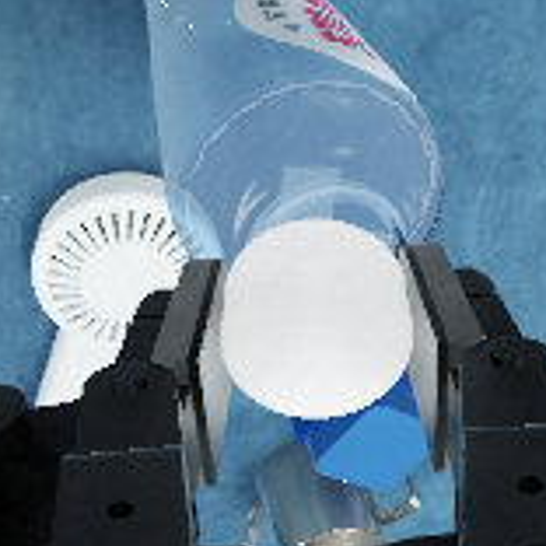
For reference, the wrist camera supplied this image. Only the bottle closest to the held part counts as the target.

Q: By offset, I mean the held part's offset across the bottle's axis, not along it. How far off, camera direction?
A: 2.1 mm too close to the camera.
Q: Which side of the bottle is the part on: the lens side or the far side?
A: the lens side
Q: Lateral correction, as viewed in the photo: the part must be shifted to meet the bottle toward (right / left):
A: Right
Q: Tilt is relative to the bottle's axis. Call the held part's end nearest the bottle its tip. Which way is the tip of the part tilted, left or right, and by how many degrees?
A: Right, 8.9 degrees
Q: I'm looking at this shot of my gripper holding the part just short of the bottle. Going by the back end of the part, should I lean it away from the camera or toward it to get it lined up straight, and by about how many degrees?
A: Away from the camera, 9.5°
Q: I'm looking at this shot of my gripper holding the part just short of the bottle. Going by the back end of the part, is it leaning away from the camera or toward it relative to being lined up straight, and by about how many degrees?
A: Toward the camera, 9.5°
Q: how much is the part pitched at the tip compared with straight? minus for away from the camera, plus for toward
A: -9.5°
